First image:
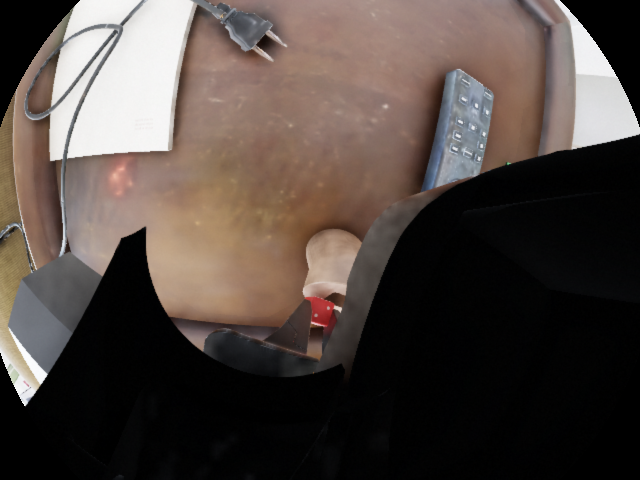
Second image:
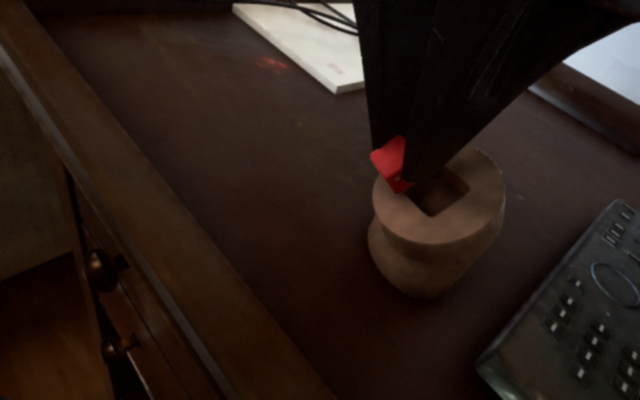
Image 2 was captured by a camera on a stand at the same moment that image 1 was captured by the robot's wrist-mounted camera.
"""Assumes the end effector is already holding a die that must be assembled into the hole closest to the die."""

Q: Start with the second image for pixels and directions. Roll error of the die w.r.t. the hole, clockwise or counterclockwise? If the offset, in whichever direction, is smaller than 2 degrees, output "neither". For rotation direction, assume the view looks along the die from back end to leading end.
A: clockwise

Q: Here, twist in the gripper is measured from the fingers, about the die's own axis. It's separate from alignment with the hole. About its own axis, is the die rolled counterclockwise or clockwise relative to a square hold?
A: clockwise

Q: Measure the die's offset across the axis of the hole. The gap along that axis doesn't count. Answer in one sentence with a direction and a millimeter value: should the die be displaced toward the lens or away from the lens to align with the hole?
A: It should be displaced 8 mm toward the lens.

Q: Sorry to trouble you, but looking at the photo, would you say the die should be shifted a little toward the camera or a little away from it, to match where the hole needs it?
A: toward

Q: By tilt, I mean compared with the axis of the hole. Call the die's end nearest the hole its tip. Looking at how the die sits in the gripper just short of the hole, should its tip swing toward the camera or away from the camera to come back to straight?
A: Its tip should swing 6.4° toward the camera.

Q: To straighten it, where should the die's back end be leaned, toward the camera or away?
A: It should be leaned away from the camera.

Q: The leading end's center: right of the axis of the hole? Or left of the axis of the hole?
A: left

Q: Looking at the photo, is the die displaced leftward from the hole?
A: Yes

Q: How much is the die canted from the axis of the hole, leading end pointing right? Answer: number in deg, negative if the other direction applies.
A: 9.1

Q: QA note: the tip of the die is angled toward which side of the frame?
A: Right
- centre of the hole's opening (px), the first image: (342, 301)
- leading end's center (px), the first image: (319, 299)
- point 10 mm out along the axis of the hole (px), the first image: (338, 317)
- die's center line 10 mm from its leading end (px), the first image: (315, 316)
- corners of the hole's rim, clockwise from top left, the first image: (321, 300), (334, 291), (365, 302), (349, 310)
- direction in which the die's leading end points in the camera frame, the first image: [0.27, -0.88, 0.40]
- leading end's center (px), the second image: (404, 174)
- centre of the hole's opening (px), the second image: (434, 188)
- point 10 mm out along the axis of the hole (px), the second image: (431, 171)
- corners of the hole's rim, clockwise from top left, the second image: (398, 188), (438, 160), (473, 188), (430, 219)
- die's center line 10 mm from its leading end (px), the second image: (395, 161)
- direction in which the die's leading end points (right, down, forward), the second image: [0.47, 0.44, 0.77]
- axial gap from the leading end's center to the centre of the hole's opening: 2 mm
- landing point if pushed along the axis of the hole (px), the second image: (404, 177)
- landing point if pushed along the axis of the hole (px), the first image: (320, 297)
